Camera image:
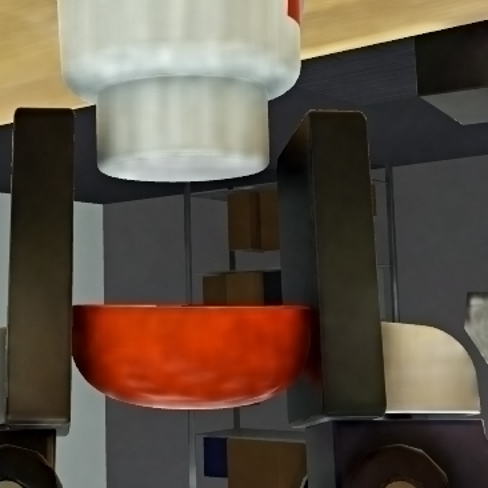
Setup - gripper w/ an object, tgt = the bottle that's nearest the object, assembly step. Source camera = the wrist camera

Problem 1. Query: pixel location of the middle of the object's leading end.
(190, 305)

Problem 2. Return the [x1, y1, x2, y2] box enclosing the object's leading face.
[68, 304, 312, 306]

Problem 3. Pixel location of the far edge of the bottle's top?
(184, 182)

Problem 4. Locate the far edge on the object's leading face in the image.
(189, 304)

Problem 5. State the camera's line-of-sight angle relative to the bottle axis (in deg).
81

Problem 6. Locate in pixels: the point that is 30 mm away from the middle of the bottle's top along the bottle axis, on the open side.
(189, 409)

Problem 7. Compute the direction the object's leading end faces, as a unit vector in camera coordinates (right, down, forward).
[0.00, -0.99, 0.10]

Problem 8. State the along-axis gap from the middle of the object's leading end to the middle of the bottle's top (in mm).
17.2

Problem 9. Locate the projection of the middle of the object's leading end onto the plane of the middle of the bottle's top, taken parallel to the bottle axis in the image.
(186, 166)

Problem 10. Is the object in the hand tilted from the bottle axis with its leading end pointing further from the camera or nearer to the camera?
Nearer

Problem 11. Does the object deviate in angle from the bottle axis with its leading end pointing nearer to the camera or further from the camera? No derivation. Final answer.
Nearer

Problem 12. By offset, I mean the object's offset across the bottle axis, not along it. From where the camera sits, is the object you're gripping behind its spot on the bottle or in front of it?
In front

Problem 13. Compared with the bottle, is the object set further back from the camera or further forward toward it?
Further forward

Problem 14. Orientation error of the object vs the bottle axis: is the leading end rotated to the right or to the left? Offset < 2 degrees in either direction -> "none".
none

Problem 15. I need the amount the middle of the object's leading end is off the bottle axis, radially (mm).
2.8
